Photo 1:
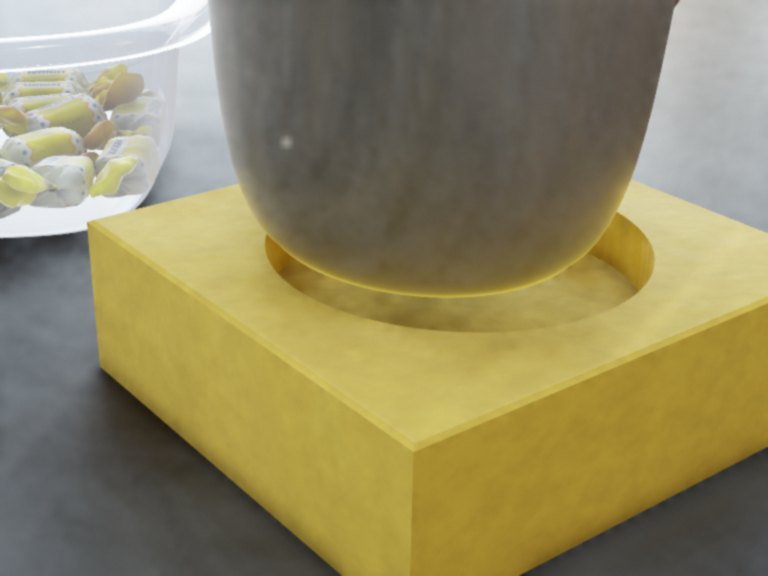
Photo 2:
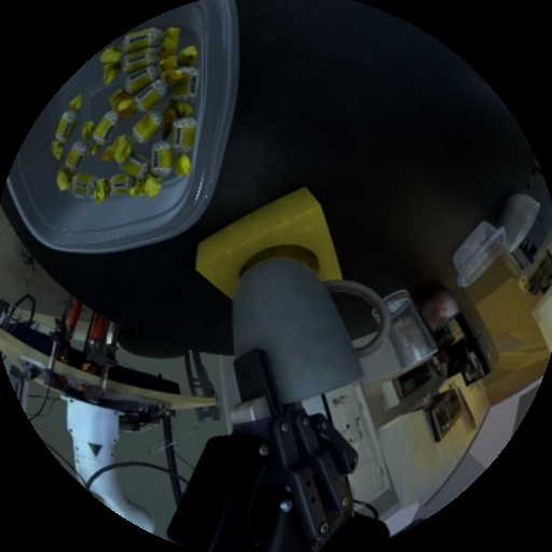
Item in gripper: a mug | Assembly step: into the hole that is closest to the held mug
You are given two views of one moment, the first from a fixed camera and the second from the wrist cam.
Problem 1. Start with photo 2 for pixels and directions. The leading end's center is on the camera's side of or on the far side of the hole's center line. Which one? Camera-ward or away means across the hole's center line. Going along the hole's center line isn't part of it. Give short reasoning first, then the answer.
Photo 2: leading end at (274, 281), hole at (280, 277)
Photo 1: leading end at (425, 223), hole at (458, 241)
Let g be the gap along the axis, d the offset away from photo 2's camera, and s the offset to the right in photo 2
s ≈ -6.8 mm
In photo 2 it looks 2.2 mm out along the axis: 0.77 g + 0.63 d + 0.01 s = 2.2
In photo 1 it looks 3.3 mm out along the axis: 0.92 g - 0.36 d + 0.19 s = 3.3
Solving: g = 4.3 mm, d = -1.7 mm
So: camera's side

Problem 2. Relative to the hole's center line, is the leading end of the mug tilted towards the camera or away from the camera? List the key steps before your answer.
Leading end at (274, 281)
50 mm back along its center line: (287, 330)
If it were straight, that would be at (286, 329)
The difference has a component of 1.4 px away from the camera
At about 0.51 px/mm, that's 1.4 / 0.51 = 2.7 mm
Its back end leans asin(2.7 / 50) = 3° that way, so its leading end points towards the camera
So: towards

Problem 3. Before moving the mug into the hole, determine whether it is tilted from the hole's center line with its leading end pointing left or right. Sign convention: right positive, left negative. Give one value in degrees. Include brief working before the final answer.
Leading end at (274, 281)
50 mm back along its center line: (287, 330)
If it were straight, that would be at (286, 329)
The difference has a component of 0.7 px right
At about 1.26 px/mm, that's 0.7 / 1.26 = 0.6 mm
Its back end leans asin(0.6 / 50) = 1° that way, so its leading end points left
So: -1
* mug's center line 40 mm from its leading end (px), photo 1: (438, 32)
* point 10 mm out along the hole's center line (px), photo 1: (460, 196)
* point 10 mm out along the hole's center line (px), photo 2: (282, 285)
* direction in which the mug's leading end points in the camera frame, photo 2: [-0.22, -0.77, 0.60]
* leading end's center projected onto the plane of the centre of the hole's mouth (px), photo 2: (273, 277)
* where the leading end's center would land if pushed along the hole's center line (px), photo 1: (424, 243)
